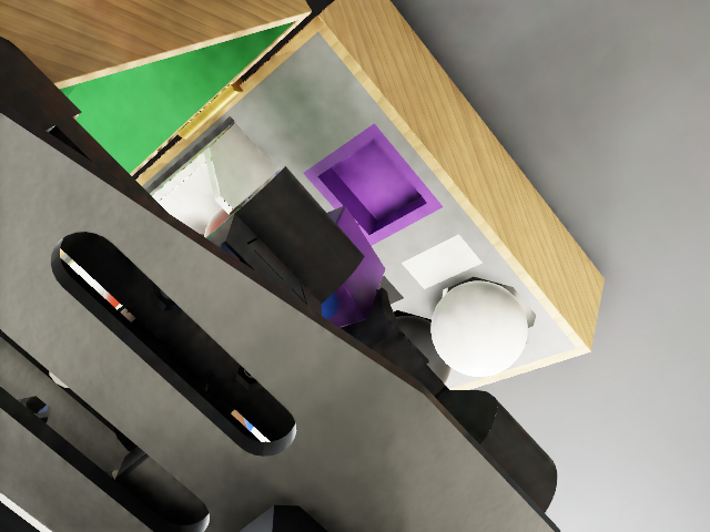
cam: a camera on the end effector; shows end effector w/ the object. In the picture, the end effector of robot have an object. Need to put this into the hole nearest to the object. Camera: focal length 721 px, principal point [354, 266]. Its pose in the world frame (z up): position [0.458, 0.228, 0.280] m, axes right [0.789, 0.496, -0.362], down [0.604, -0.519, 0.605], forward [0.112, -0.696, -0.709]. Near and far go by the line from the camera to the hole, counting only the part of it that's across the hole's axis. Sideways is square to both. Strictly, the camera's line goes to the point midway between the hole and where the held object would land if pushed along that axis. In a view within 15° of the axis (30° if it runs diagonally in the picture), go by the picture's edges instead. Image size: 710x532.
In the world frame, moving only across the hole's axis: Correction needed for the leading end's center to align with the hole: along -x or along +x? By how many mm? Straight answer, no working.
-x, 0.2 mm
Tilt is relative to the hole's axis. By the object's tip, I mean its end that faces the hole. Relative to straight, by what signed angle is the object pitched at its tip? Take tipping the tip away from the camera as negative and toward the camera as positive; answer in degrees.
-7°
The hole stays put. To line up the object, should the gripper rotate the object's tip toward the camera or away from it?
Rotate the tip 7° toward the camera.
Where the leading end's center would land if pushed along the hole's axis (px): [372, 189]
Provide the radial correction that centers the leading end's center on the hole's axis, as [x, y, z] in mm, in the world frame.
[-0.2, -0.2, 0.0]
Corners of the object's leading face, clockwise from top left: [279, 231], [345, 203], [387, 269], [321, 292]
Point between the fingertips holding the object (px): [310, 279]
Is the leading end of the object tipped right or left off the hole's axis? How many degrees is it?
Left, 4 degrees
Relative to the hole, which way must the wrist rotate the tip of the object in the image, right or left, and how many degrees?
Right, 4 degrees
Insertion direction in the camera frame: [0.36, -0.60, 0.71]
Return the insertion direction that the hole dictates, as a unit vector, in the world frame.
[0.00, 0.00, -1.00]
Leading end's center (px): [333, 250]
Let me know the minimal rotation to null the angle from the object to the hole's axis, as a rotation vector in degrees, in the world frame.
[8, -3, 0]
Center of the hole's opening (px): [371, 189]
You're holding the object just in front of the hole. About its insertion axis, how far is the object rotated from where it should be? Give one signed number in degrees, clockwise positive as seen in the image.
+10°
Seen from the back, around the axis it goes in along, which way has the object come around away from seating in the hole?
Clockwise
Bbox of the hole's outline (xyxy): [317, 138, 427, 235]
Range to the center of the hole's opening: 21.9 cm
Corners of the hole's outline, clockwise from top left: [317, 175], [374, 138], [427, 204], [368, 235]
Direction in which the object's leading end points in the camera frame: [0.25, -0.57, 0.79]
